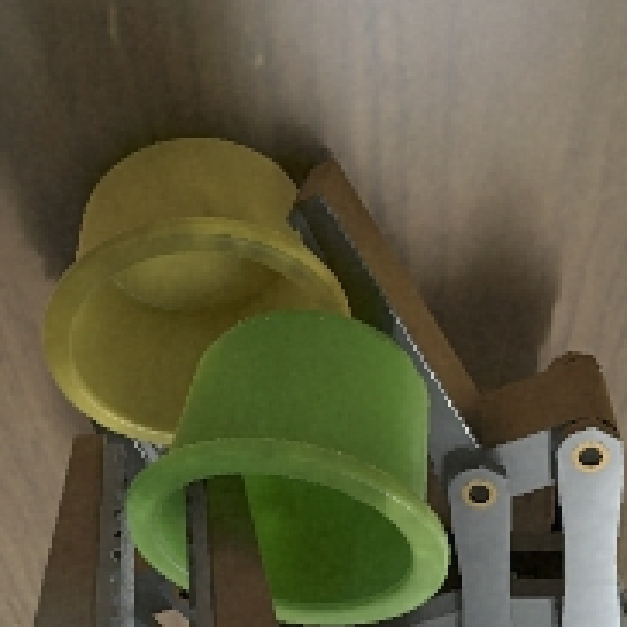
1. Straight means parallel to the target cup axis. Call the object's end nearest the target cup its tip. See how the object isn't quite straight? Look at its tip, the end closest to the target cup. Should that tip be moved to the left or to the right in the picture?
Left

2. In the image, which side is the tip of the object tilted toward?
Right

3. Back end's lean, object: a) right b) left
b

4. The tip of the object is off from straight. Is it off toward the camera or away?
toward

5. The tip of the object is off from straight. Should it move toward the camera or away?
away

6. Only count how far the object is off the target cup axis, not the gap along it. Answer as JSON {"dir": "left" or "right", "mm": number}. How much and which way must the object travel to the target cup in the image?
{"dir": "left", "mm": 20}

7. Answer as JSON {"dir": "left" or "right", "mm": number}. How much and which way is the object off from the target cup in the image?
{"dir": "right", "mm": 20}
